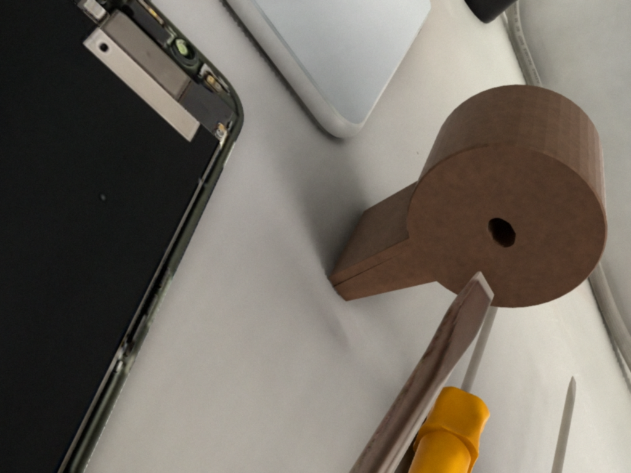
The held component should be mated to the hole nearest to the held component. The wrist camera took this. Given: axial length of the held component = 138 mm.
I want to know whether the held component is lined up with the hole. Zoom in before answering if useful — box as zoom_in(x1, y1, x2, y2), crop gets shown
zoom_in(330, 90, 630, 390)
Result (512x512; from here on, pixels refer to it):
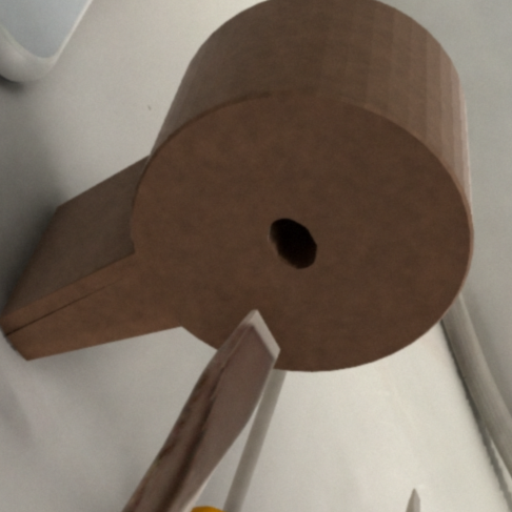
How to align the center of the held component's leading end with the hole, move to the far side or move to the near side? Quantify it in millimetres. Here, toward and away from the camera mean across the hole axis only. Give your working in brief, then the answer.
Leading end at (265, 330), hole at (292, 243)
Gap along the axis ≈ 27.4 mm
Pushed straight in, it lands at (290, 205)
Its miss has a component of 37.6 px to the near side
Scale that way ≈ 6.53 px/mm
Offset = 37.6 / 6.53 = 5.8 mm
Final answer: far side, 5.8 mm
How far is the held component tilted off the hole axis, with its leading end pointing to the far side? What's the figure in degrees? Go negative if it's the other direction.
-8
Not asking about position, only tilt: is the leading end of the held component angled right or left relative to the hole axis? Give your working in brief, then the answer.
Leading end at (265, 330)
20 mm back along its center line: (189, 457)
If it were straight, that would be at (241, 453)
The difference has a component of 51.5 px left
At about 10.64 px/mm, that's 51.5 / 10.64 = 4.8 mm
Its rear end leans asin(4.8 / 20) = 14° that way, so its leading end points right
Final answer: right
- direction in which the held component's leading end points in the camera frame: [0.54, -0.58, 0.61]
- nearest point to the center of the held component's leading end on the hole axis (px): (268, 372)
